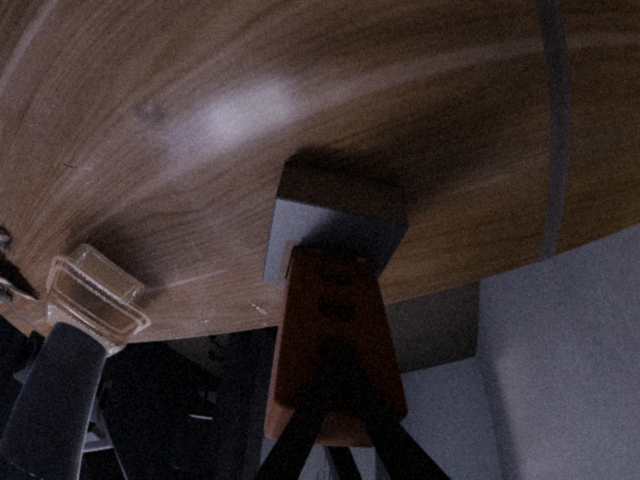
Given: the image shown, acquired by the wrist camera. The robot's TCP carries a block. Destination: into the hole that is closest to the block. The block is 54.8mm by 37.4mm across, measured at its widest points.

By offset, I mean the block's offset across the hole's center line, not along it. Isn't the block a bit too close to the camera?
Yes
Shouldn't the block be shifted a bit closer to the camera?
No
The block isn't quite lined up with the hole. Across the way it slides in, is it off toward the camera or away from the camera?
toward
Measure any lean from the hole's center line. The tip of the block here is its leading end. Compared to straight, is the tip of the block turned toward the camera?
No
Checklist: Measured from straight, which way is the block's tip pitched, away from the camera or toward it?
The tip is pitched 14° away from the camera.
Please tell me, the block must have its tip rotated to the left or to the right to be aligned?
To the right.
